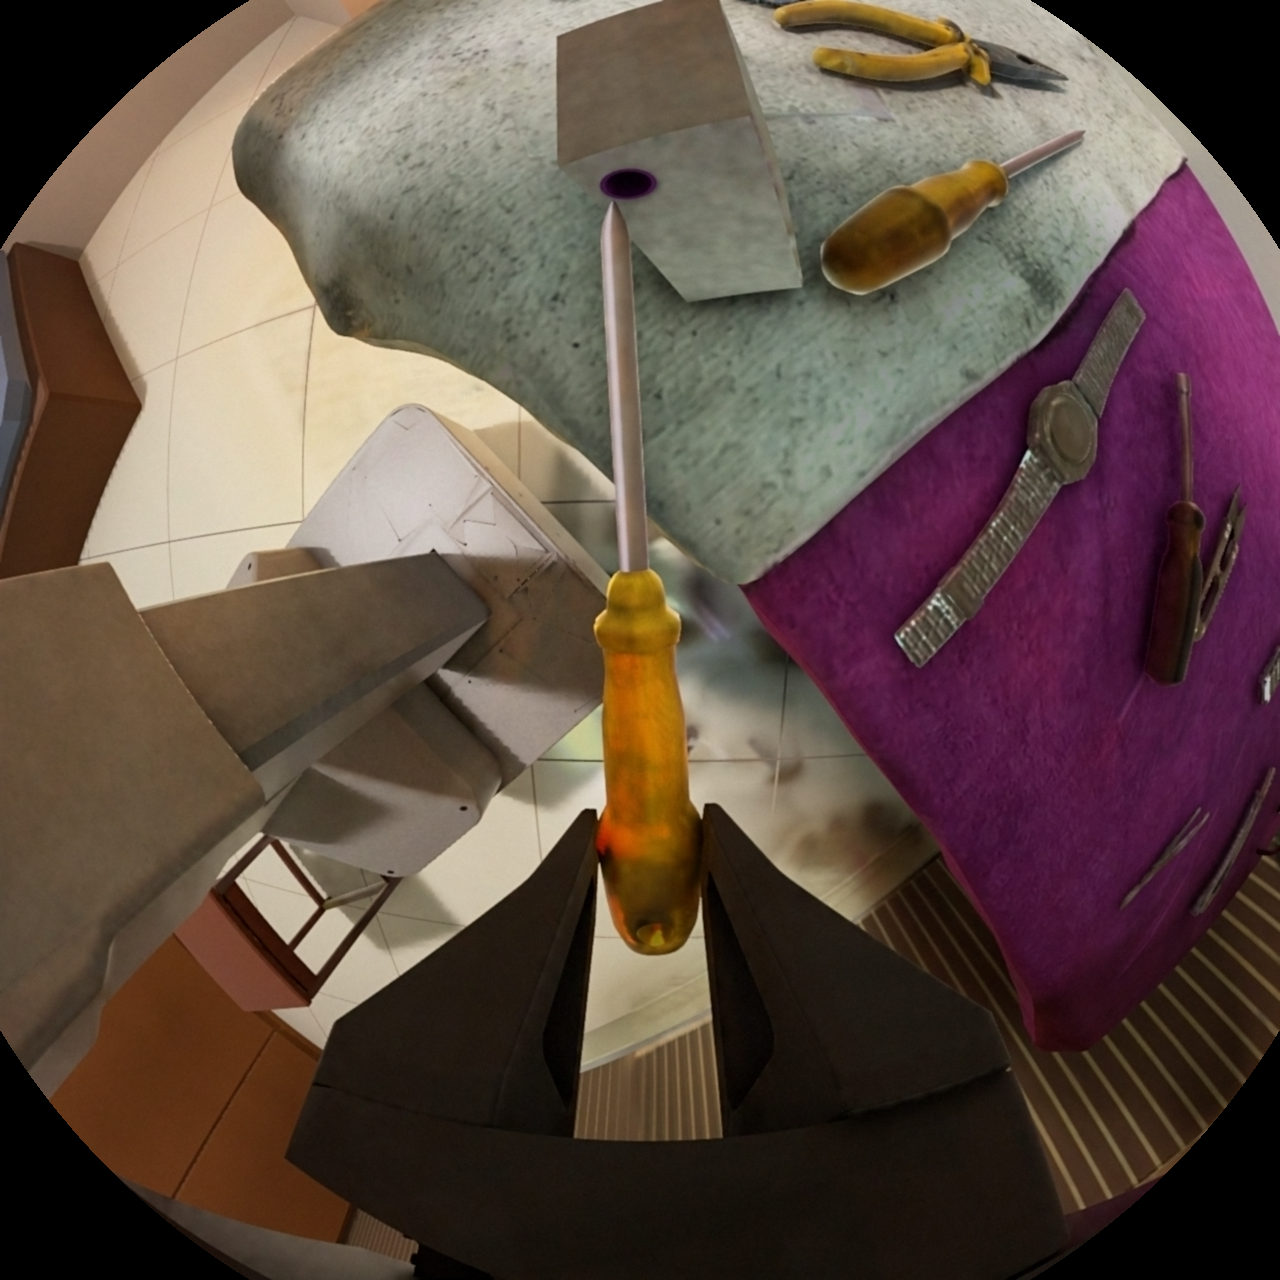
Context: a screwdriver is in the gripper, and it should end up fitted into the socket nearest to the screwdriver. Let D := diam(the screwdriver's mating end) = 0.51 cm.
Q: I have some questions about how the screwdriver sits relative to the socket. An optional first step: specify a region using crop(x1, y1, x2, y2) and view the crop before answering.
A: crop(480, 130, 690, 340)
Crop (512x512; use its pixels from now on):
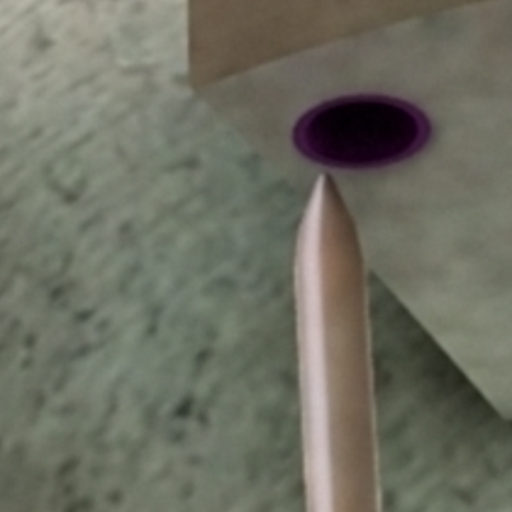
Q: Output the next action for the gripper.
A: Tilt the screwdriver's tail end 4° toward the camera, pivoting on its leading end. Move the screwdriver 3 mm right. Then slide it straight in.
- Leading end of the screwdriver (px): (324, 177)
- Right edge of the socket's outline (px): (419, 130)
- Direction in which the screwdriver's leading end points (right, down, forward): [-0.05, -0.96, -0.29]
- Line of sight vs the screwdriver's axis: 58°
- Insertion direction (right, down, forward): [-0.07, -0.97, -0.21]
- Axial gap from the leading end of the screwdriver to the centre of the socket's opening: 4 mm
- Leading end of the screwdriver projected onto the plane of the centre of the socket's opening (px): (322, 138)
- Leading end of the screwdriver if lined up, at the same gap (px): (365, 171)
